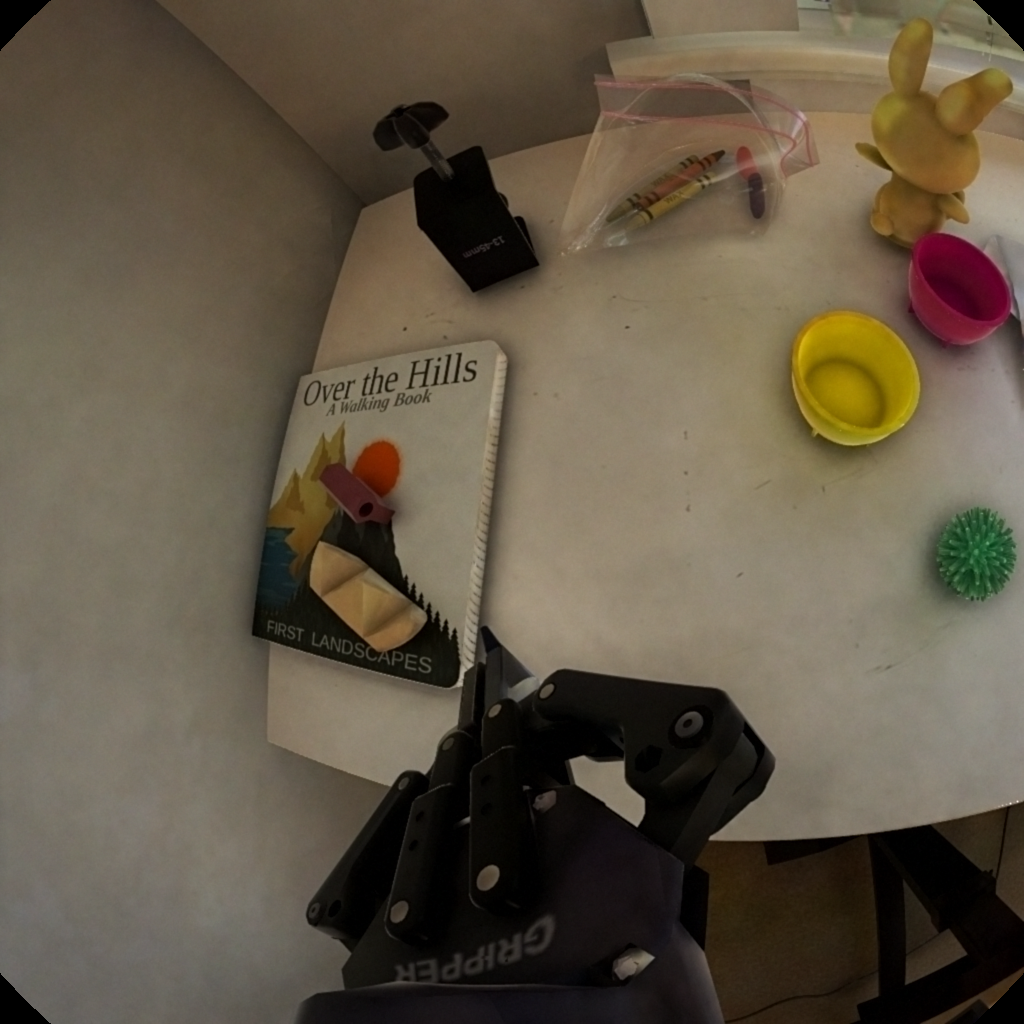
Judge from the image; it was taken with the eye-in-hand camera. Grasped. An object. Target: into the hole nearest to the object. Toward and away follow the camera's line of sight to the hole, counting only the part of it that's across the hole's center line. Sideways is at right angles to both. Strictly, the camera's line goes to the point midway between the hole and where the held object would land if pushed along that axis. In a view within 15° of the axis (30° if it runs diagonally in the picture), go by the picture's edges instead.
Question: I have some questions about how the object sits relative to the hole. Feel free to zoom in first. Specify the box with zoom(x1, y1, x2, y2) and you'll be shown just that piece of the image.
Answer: zoom(330, 400, 600, 670)
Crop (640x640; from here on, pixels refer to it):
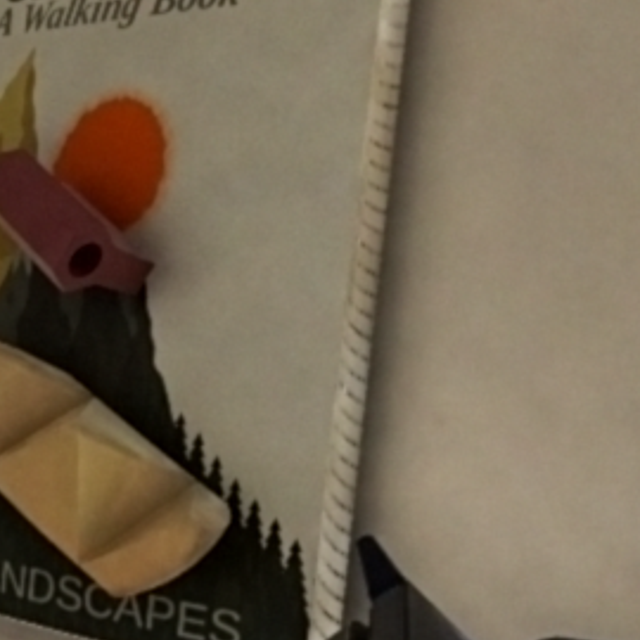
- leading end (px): (363, 539)
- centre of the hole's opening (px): (85, 260)
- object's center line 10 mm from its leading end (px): (386, 585)
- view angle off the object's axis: 59°
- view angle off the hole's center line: 50°
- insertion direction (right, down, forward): [-0.72, -0.54, 0.45]
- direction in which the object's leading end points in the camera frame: [-0.40, -0.64, 0.66]
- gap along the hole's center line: 87 mm
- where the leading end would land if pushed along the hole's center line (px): (78, 267)
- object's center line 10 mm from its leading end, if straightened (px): (405, 576)
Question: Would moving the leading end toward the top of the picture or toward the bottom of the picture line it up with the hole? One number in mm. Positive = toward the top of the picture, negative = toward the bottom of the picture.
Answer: 2
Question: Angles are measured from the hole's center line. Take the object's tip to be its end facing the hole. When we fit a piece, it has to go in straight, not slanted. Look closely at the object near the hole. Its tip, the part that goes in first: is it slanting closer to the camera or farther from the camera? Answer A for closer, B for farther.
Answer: B
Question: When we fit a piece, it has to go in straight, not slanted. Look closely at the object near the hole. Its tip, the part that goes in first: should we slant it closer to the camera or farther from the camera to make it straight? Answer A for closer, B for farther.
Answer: A
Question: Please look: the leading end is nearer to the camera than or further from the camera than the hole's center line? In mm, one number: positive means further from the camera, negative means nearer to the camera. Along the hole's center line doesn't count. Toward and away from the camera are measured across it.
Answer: 0
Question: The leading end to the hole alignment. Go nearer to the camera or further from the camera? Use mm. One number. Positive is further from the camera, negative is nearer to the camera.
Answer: 0
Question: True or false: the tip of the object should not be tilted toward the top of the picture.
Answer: True
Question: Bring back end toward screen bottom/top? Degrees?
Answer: Toward screen top, 19°
